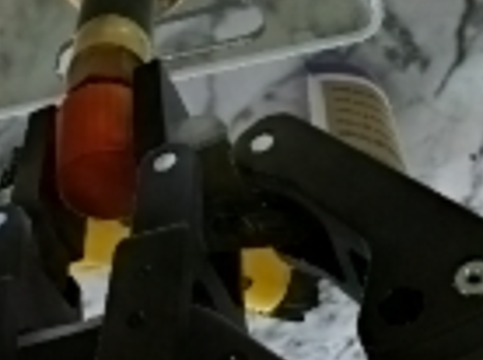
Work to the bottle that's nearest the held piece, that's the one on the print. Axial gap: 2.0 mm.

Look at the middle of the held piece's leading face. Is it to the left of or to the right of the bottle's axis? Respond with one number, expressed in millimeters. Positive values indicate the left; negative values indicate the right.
-0.6
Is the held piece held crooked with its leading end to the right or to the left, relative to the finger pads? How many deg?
Right, 1°
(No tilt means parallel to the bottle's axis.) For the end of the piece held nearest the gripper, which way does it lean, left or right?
right
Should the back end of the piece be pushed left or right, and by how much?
Left, 4°
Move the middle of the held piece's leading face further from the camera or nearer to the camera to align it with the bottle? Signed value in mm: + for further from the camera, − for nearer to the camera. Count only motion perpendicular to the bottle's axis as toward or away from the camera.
-2.8
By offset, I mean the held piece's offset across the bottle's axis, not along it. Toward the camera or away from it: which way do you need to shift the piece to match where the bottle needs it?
Toward
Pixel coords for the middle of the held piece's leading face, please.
(105, 121)
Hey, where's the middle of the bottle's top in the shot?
(105, 106)
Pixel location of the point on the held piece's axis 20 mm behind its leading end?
(104, 179)
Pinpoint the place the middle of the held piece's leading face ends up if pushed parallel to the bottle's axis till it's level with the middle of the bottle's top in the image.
(106, 116)
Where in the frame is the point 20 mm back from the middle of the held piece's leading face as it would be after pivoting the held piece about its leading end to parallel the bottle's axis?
(97, 176)
